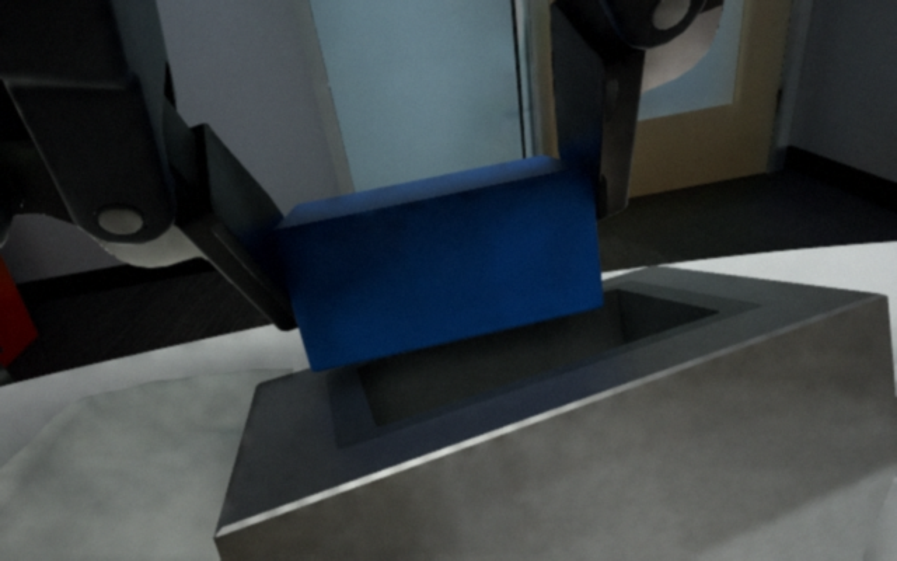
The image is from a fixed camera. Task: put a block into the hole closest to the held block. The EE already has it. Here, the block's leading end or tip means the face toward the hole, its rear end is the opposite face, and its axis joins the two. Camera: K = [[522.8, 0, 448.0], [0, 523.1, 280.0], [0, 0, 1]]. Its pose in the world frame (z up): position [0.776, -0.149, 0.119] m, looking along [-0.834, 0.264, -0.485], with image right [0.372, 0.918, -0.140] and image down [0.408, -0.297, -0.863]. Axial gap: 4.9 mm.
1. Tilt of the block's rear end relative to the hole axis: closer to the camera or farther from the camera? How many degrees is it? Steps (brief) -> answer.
If it were straight, the block would be seen about 76° from end-on
It's seen about 67° from end-on
Its rear end leans 76 - 67 = 9° closer to the camera, so its leading end points farther from the camera
Answer: 9° closer
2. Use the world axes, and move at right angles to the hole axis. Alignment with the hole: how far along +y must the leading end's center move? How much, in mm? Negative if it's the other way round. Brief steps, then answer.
Move right ≈ 13.3 mm, along [0.31, 0.95, 0.08]
Move farther from the camera ≈ -14.5 mm, along [-0.89, 0.32, -0.33]
y: 13.3 × 0.95 + -14.5 × 0.32 = 8.0 mm
Answer: 8.0
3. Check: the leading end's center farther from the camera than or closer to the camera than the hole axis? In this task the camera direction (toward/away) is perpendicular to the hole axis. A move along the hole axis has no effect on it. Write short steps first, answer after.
Leading end at (451, 314), hole at (523, 342)
Gap along the axis ≈ 4.9 mm
Pushed straight in, it lands at (456, 335)
Its miss has a component of 20.5 px farther from the camera
Scale that way ≈ 1.41 px/mm
Offset = 20.5 / 1.41 = 14.5 mm
Answer: farther
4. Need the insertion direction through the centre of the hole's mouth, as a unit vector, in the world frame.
[0.33, -0.03, -0.94]
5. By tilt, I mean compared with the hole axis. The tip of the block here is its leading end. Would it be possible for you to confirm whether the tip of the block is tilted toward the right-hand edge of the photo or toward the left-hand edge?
It is tilted toward the left-hand edge.
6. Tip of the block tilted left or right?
Left
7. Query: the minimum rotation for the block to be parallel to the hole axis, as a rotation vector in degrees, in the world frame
[0, -9, 0]
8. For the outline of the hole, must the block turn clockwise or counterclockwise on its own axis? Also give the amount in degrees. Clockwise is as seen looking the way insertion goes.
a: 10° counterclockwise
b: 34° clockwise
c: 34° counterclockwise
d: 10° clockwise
a
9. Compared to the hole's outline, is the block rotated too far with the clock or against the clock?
with
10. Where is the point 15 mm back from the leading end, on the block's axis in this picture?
(439, 250)
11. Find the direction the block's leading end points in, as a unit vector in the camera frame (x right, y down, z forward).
[0.18, 0.93, 0.32]
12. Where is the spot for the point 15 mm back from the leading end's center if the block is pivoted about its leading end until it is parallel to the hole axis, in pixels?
(436, 248)
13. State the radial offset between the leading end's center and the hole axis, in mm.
19.7
